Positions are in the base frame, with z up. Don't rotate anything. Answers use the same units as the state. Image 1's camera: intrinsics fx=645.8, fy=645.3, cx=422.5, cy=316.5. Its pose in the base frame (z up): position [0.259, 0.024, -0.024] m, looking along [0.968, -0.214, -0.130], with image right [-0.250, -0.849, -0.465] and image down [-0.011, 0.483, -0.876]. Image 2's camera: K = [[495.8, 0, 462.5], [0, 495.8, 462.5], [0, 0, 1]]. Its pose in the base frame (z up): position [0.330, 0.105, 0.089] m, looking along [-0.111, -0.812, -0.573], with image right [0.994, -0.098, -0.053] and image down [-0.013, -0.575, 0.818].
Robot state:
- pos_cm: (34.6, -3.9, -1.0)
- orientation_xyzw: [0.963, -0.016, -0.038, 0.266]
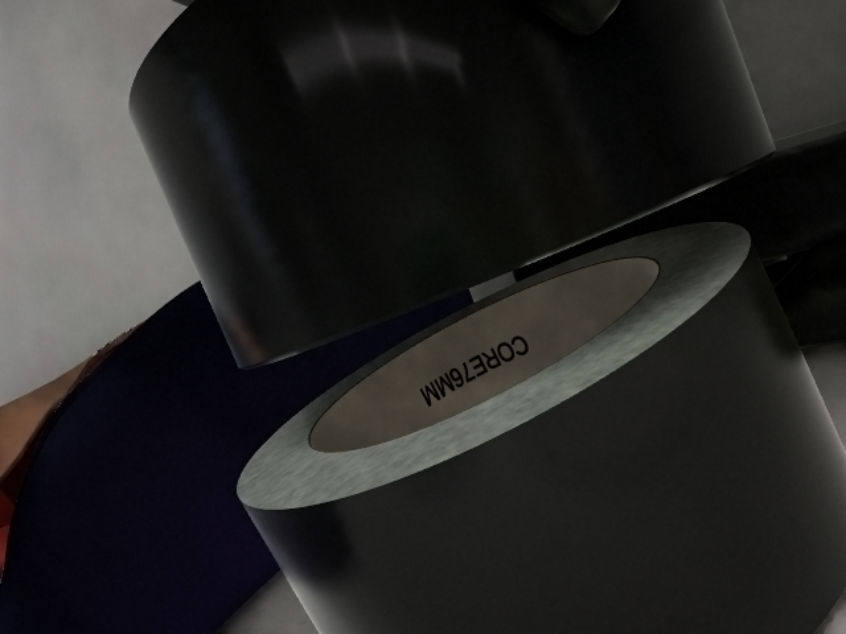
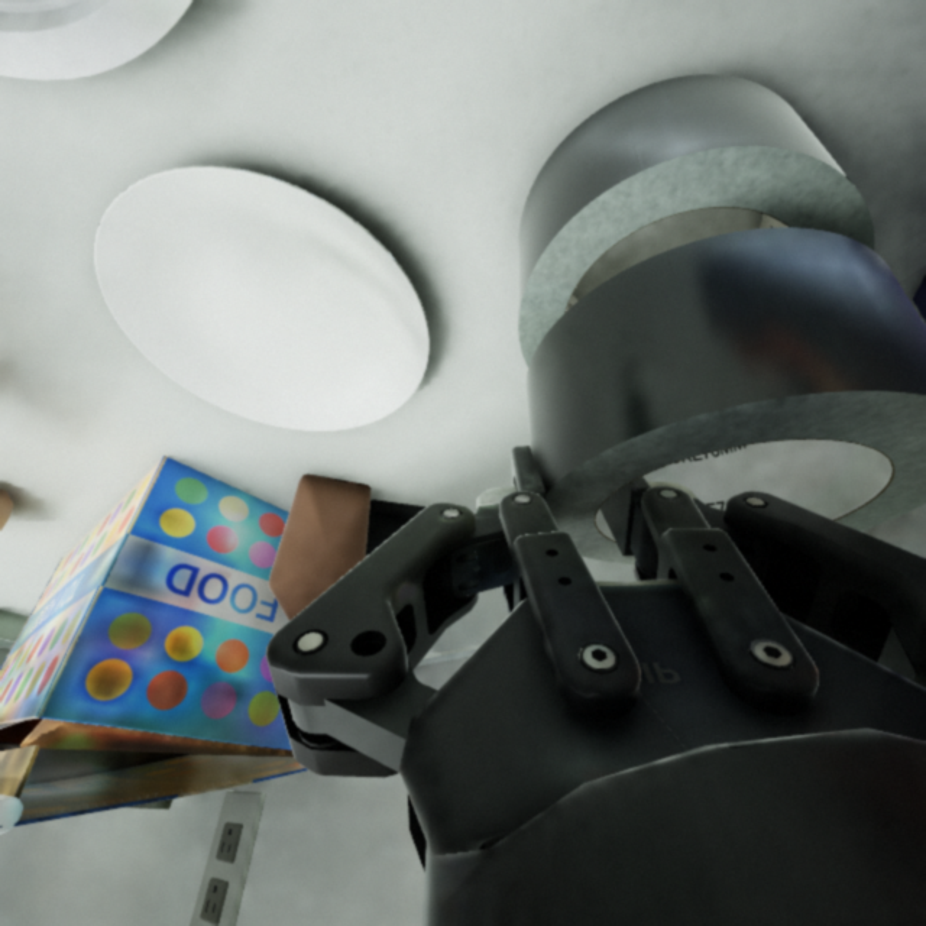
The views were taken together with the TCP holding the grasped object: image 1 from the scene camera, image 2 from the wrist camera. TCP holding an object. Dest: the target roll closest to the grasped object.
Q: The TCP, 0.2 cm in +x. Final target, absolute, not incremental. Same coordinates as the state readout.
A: (34.8, -3.9, -1.0)

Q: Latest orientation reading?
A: [0.963, -0.016, -0.038, 0.266]

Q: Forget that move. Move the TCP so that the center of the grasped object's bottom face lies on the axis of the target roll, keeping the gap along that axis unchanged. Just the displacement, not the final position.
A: (-0.5, 1.3, 0.0)
